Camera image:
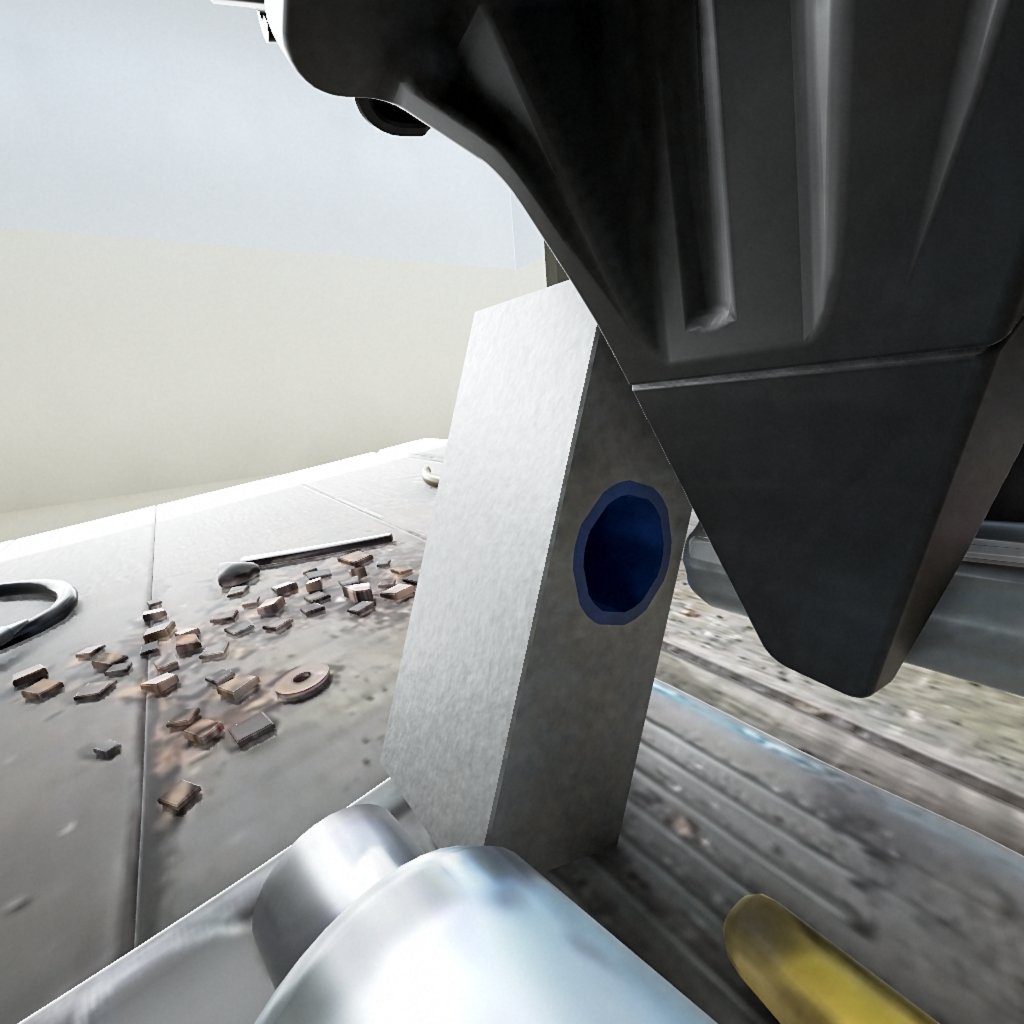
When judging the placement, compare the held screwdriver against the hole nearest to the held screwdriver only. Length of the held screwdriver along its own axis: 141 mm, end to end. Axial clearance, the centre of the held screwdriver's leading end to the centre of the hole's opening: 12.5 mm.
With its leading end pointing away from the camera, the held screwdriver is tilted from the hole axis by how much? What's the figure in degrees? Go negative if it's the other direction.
12

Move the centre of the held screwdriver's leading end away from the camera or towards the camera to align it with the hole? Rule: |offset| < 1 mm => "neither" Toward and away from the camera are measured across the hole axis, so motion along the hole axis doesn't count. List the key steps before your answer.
Leading end at (708, 552), hole at (626, 554)
Gap along the axis ≈ 12.5 mm
Pushed straight in, it lands at (642, 537)
Its miss has a component of 11.4 px away from the camera
Scale that way ≈ 3.85 px/mm
Offset = 11.4 / 3.85 = 3.0 mm
Answer: towards

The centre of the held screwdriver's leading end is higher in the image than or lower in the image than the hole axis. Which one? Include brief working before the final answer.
Leading end at (708, 552), hole at (626, 554)
Gap along the axis ≈ 12.5 mm
Pushed straight in, it lands at (642, 537)
Its miss has a component of 20.5 px up in the image
Scale that way ≈ 5.93 px/mm
Offset = 20.5 / 5.93 = 3.5 mm
Answer: higher

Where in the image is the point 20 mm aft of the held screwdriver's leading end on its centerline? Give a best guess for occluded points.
(842, 580)

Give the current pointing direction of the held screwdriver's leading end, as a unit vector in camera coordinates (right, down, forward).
[-0.41, -0.08, 0.91]

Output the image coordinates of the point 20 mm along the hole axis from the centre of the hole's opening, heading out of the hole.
(739, 585)

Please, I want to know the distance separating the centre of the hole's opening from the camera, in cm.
8.6 cm

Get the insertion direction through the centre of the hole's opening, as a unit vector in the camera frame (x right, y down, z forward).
[-0.58, -0.14, 0.80]

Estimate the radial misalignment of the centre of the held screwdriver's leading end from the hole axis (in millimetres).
4.5
